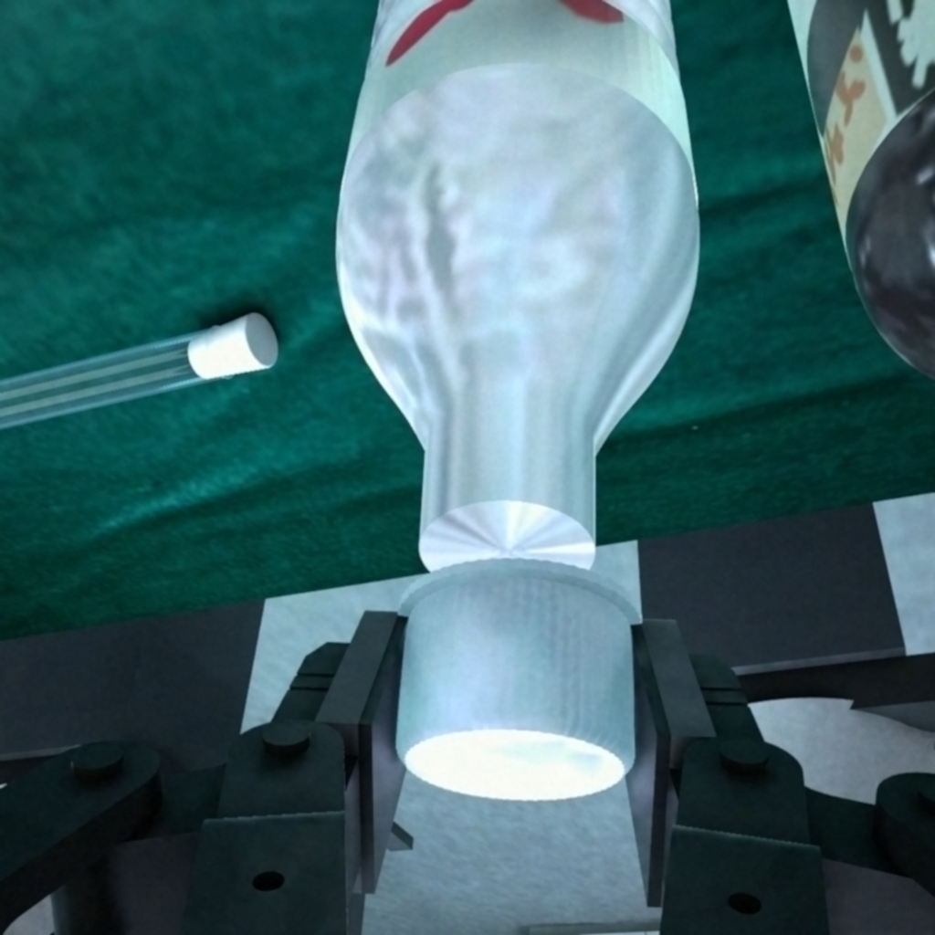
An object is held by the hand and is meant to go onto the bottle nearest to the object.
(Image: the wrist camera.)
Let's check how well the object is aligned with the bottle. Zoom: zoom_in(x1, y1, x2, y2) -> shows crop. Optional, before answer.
zoom_in(260, 340, 730, 810)
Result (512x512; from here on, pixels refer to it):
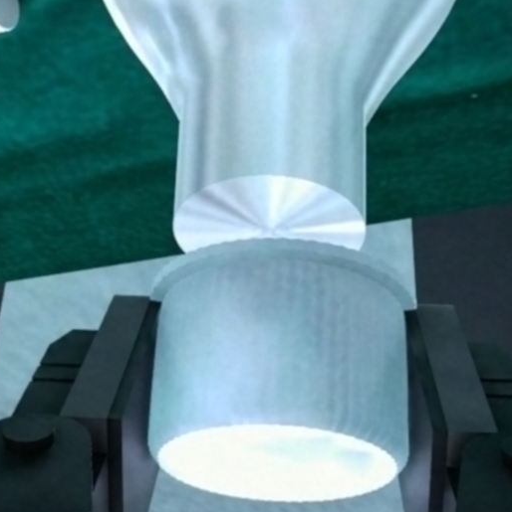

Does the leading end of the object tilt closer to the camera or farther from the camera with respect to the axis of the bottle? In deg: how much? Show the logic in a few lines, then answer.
Leading end at (282, 300)
20 mm back along its center line: (277, 449)
If it were straight, that would be at (279, 445)
The difference has a component of 4.6 px farther from the camera
At about 3.27 px/mm, that's 4.6 / 3.27 = 1.4 mm
Its back end leans asin(1.4 / 20) = 4° that way, so its leading end points closer to the camera
So: 4° closer

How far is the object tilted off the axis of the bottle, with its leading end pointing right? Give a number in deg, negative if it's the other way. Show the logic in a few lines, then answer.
Leading end at (282, 300)
20 mm back along its center line: (277, 449)
If it were straight, that would be at (279, 445)
The difference has a component of 2.2 px left
At about 8.25 px/mm, that's 2.2 / 8.25 = 0.3 mm
Its back end leans asin(0.3 / 20) = 1° that way, so its leading end points right
So: 1

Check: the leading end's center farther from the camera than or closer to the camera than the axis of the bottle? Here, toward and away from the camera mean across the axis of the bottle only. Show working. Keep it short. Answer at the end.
Leading end at (282, 300), bottle at (269, 233)
Gap along the axis ≈ 9.7 mm
Pushed straight on, it lands at (283, 238)
Its miss has a component of 4.9 px farther from the camera
Scale that way ≈ 3.98 px/mm
Offset = 4.9 / 3.98 = 1.2 mm
So: farther

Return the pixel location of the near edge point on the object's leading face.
(284, 237)

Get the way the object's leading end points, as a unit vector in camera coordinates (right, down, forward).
[0.06, -0.83, 0.55]
